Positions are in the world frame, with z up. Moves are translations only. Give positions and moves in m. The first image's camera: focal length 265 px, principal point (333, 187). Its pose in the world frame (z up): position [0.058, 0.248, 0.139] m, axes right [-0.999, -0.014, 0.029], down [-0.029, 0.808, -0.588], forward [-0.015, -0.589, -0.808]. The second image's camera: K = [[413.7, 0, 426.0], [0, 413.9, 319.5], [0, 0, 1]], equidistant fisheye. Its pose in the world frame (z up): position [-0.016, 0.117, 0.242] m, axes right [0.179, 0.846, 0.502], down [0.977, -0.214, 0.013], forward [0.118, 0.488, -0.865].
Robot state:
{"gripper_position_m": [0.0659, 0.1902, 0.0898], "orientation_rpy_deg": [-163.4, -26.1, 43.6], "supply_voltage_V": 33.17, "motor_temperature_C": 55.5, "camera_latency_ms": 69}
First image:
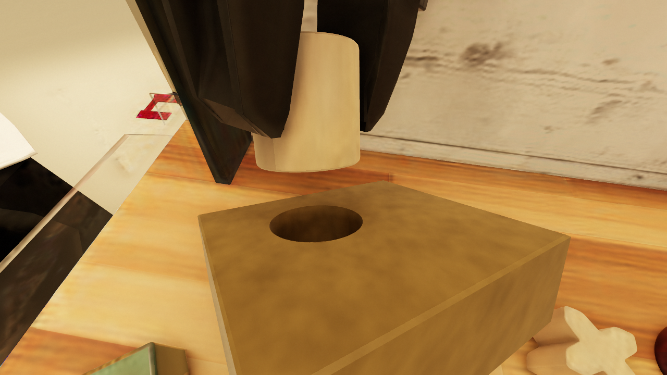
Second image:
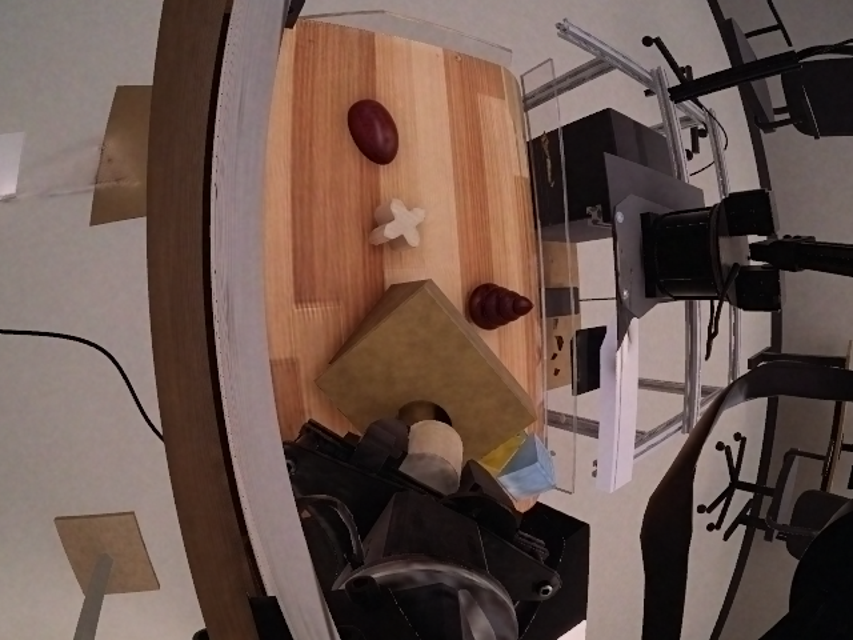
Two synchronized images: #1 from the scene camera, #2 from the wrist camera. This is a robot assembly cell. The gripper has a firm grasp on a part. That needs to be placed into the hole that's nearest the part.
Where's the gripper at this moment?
[0.0659, 0.1902, 0.0898]

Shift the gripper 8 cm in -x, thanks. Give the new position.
[-0.0141, 0.1902, 0.0898]

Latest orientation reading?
[-163.4, -26.1, 43.6]
